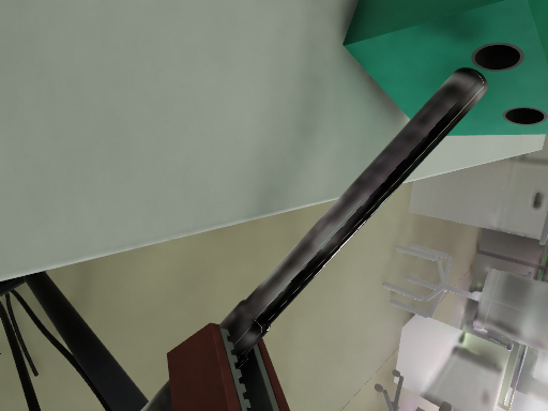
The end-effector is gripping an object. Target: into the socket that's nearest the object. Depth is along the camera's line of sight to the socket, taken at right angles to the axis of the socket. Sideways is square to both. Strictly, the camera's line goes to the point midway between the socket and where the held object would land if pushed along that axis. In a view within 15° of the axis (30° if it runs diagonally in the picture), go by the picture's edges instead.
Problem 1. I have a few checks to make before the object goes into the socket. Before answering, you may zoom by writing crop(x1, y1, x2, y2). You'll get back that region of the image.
crop(298, 0, 548, 250)
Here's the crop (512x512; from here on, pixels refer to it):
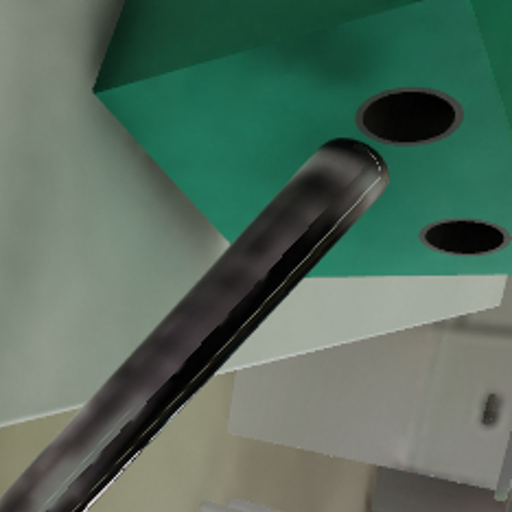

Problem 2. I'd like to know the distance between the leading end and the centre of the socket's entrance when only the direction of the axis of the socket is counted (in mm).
10.6 mm

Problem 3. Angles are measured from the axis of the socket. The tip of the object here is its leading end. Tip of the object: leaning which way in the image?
Right

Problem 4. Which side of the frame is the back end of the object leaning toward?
Left

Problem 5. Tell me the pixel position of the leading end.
[360, 159]

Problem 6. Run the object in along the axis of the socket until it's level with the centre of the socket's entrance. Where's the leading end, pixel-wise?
[380, 94]

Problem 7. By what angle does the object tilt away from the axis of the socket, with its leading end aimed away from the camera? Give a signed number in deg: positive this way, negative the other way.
0

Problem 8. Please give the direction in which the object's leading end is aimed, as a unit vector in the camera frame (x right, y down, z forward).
[0.66, -0.74, -0.09]

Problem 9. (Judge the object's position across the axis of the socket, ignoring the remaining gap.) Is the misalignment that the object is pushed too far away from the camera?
No

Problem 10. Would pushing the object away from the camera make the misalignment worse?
No

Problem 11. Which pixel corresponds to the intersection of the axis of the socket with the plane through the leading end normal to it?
[387, 182]

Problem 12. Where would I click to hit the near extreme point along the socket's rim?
[416, 91]

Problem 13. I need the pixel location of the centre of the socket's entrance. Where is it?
[407, 118]

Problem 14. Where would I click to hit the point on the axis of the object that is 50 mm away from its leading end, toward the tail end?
[120, 419]

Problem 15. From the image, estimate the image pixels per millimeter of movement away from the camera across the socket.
4.5
